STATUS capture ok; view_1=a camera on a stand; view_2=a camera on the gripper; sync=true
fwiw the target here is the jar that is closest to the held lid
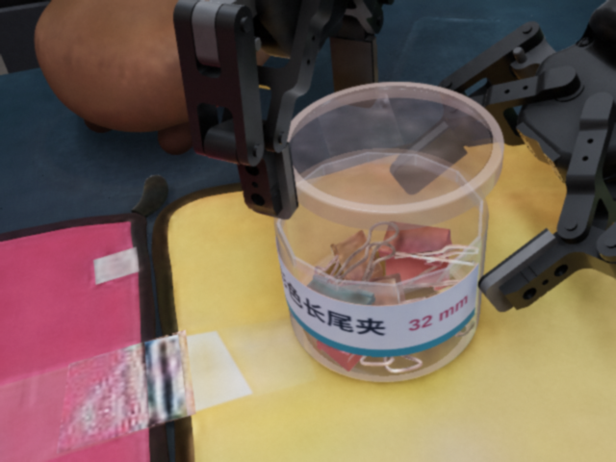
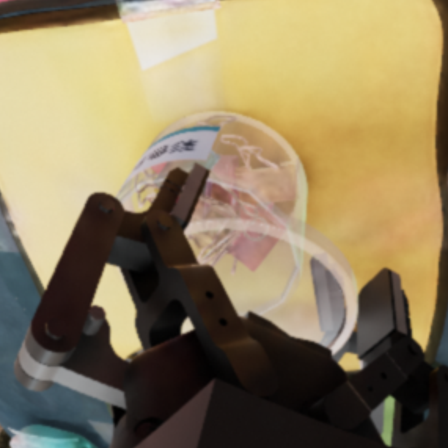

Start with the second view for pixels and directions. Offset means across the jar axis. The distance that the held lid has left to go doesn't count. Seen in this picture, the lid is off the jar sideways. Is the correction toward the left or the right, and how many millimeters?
Toward the left, 23.8 mm
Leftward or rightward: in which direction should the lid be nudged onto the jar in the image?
Leftward
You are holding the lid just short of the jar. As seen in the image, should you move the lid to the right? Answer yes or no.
No
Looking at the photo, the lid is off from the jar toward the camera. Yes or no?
No
